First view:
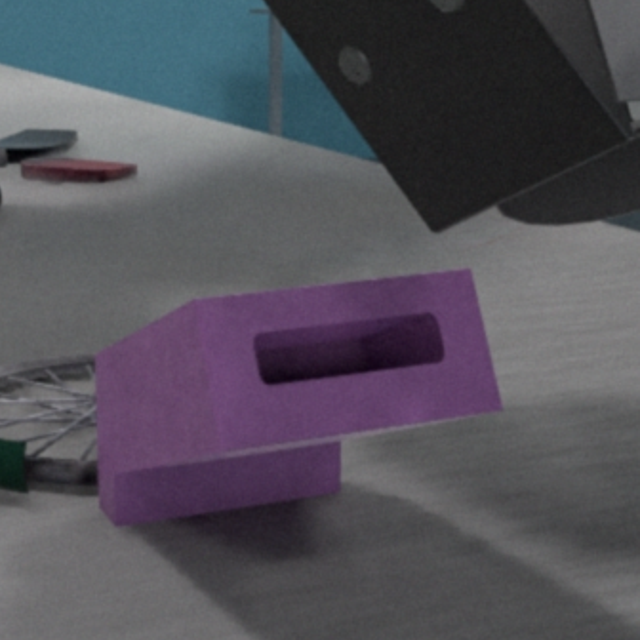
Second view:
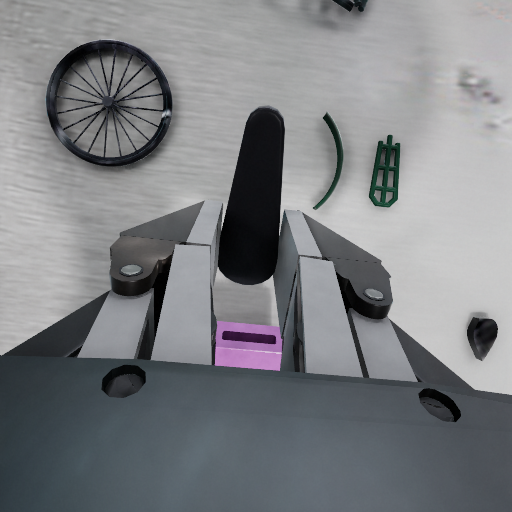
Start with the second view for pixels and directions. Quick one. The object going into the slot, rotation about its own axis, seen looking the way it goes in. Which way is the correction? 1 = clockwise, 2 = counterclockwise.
2
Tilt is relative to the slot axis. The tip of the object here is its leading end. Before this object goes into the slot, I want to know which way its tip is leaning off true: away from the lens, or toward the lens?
Away from the lens
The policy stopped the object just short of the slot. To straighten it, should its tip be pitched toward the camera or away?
Its tip should be pitched toward the camera.
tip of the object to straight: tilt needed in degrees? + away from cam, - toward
-12°
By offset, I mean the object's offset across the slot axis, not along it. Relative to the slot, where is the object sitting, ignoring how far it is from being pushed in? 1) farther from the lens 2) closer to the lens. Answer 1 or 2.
2
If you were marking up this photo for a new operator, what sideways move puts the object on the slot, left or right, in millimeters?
Right, 5.2 mm
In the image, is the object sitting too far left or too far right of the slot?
Left
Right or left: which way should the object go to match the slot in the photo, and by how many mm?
Right, 5.2 mm
